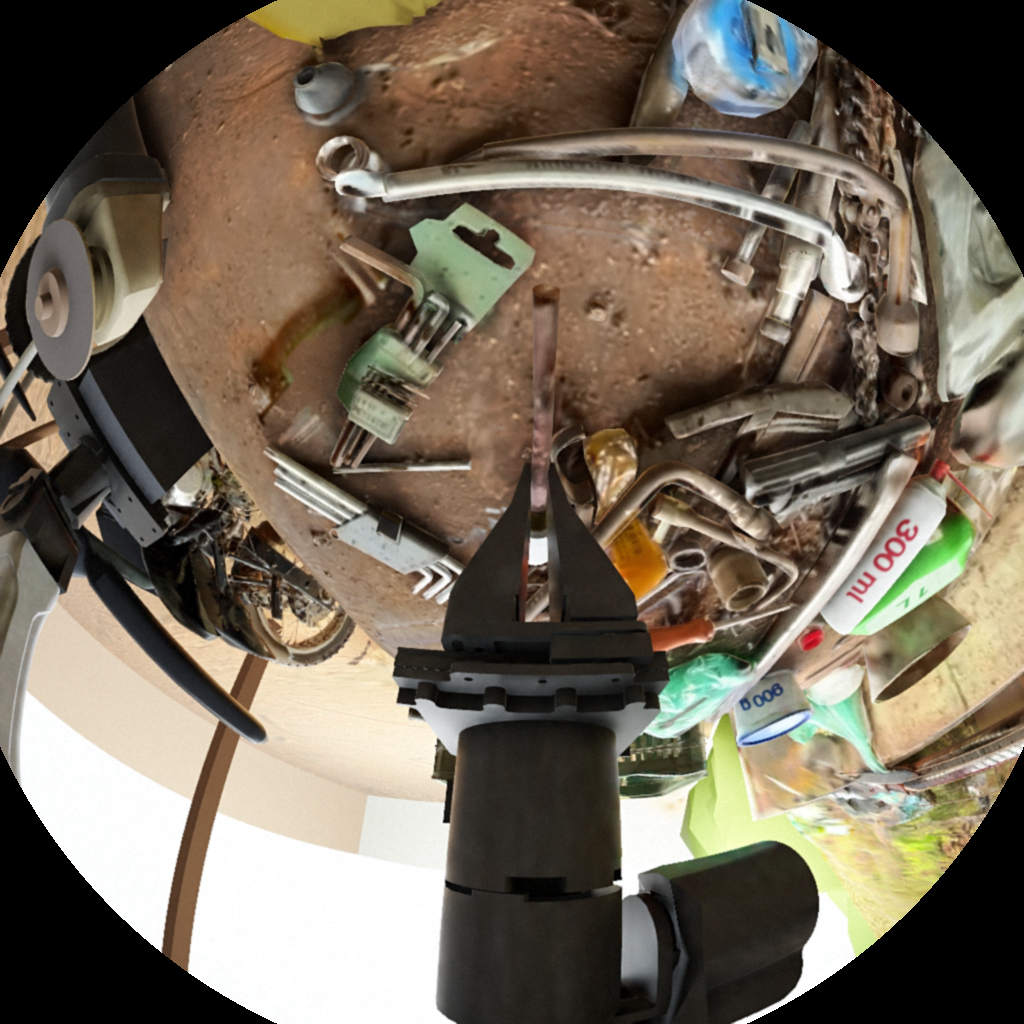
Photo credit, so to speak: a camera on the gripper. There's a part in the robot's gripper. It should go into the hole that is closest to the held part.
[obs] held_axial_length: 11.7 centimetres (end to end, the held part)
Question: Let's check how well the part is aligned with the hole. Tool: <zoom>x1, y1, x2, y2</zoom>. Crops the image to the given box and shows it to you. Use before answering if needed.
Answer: <zoom>490, 460, 590, 560</zoom>
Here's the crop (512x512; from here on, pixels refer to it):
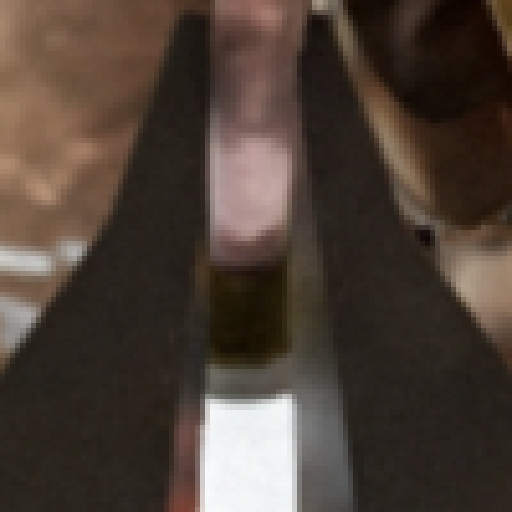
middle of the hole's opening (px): (241, 294)
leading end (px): (244, 243)
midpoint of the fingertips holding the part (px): (256, 68)
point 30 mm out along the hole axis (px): (248, 152)
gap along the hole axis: 0.16 cm
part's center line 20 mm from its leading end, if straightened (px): (249, 148)
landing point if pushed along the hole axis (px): (244, 250)

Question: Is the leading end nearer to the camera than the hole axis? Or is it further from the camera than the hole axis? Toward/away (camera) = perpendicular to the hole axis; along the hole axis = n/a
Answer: further

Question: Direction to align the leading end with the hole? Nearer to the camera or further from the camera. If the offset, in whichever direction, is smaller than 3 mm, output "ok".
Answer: nearer

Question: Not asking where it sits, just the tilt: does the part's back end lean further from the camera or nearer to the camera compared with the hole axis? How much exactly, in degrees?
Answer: 5° further

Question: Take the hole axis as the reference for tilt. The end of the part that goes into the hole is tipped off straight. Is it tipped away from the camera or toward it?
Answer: toward
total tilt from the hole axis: 5°
